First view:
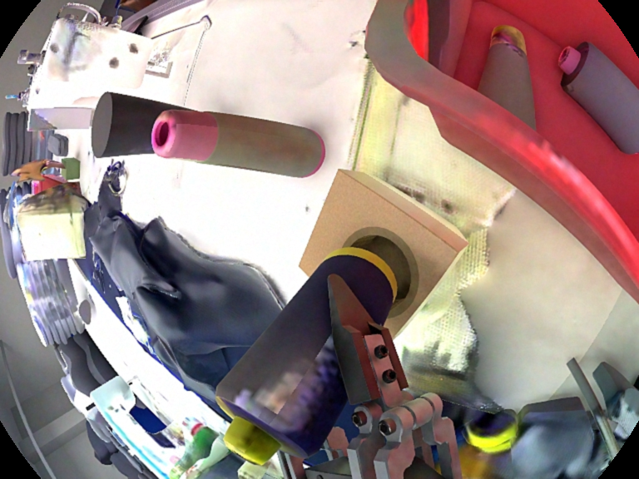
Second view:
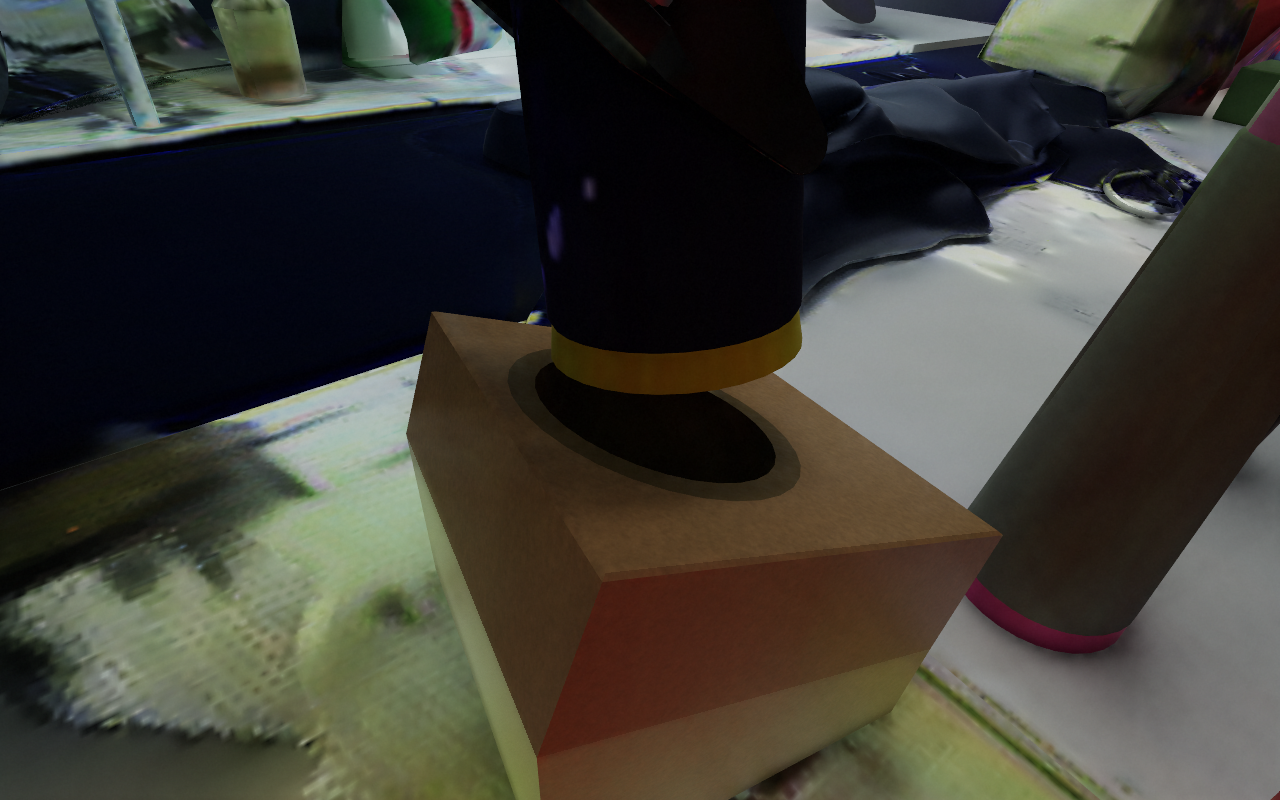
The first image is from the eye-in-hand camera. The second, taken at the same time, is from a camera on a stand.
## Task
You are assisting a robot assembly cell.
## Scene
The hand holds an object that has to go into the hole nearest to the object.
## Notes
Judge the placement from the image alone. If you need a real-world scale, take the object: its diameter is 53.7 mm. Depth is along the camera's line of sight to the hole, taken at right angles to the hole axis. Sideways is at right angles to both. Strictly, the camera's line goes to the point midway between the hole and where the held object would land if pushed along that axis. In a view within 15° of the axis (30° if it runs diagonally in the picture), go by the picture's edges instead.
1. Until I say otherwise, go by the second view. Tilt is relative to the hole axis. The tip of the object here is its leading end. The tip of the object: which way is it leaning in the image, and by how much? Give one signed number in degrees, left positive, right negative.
-21°

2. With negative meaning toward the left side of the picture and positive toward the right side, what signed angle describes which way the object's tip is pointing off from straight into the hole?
+21°

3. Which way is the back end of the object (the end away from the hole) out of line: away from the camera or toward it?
Toward it

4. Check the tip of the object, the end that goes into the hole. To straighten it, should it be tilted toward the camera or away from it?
Toward the camera

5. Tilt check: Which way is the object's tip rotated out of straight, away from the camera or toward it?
The tip is rotated 8° away from the camera.

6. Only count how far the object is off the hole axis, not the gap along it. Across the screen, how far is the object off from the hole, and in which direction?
1.8 mm to the left

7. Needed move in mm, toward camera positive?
5.2 mm

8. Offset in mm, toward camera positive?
-5.2 mm
